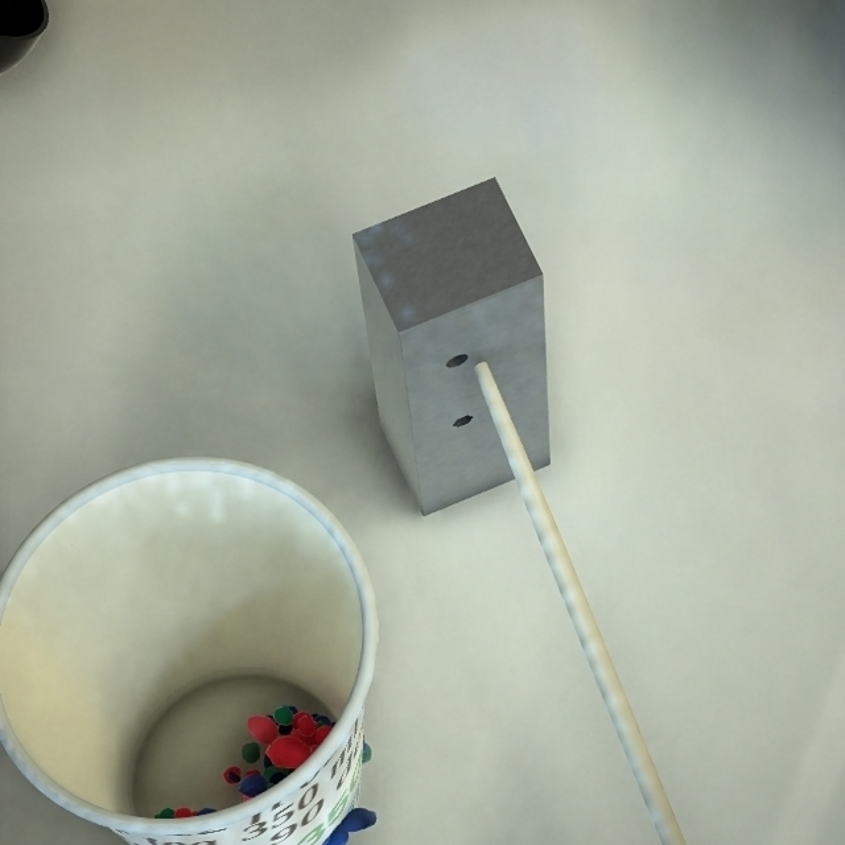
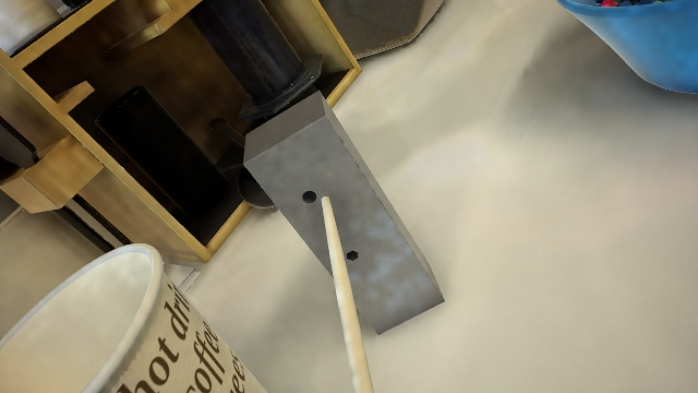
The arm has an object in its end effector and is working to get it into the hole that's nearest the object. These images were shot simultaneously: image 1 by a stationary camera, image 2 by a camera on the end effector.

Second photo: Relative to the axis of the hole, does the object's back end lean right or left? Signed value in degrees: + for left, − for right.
-1
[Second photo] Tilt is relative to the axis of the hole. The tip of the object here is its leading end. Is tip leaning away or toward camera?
toward
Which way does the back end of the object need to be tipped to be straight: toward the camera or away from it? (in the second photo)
The back end needs to be tipped toward the camera.
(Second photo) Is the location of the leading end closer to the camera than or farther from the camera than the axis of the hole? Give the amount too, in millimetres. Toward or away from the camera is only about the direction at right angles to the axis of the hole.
farther, 1 mm
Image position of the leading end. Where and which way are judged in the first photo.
(479, 364)
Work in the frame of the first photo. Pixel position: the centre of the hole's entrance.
(457, 361)
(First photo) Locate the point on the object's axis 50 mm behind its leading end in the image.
(556, 553)
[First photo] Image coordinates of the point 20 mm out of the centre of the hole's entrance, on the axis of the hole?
(490, 431)
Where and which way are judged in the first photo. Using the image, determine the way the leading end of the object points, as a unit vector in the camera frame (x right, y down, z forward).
[-0.36, -0.89, 0.27]
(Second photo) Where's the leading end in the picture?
(325, 199)
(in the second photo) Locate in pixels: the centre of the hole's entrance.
(309, 197)
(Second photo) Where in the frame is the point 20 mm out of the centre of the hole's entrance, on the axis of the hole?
(312, 224)
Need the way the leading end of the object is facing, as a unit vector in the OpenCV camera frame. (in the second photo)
[-0.16, -0.61, 0.77]
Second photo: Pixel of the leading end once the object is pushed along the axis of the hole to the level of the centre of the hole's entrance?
(325, 197)
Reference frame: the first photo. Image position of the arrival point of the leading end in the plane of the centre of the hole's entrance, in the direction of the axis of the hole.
(477, 359)
